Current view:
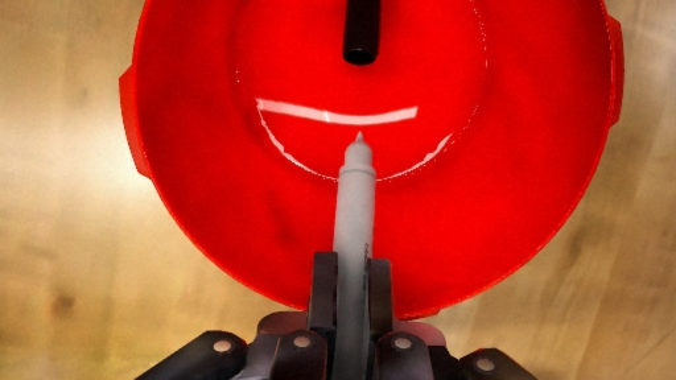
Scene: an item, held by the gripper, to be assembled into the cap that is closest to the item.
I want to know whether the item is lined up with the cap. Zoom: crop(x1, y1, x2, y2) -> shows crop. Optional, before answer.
crop(220, 0, 500, 280)
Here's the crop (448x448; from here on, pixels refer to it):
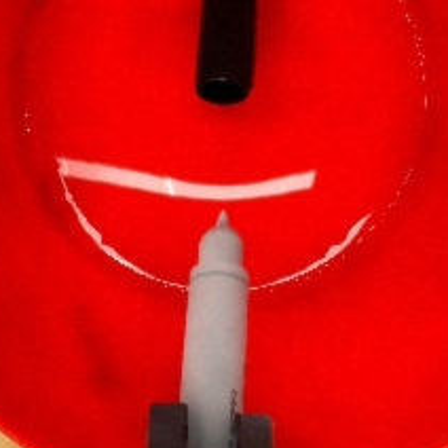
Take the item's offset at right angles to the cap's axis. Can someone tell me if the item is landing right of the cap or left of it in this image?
It's landing right of it.
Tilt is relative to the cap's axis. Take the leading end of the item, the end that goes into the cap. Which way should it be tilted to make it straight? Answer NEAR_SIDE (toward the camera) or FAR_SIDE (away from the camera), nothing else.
NEAR_SIDE
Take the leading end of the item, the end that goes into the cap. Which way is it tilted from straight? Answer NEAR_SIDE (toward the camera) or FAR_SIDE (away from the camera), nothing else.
FAR_SIDE
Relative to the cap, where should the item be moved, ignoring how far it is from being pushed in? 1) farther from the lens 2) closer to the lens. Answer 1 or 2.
1
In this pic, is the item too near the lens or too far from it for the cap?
Too near
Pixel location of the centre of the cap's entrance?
(222, 92)
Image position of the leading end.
(223, 211)
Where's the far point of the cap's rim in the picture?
(221, 104)
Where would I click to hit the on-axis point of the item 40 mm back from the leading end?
(212, 392)
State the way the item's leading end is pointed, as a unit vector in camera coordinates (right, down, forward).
[0.07, -0.88, 0.47]
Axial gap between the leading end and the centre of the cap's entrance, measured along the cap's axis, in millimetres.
28.0 mm
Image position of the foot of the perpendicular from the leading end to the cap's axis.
(213, 215)
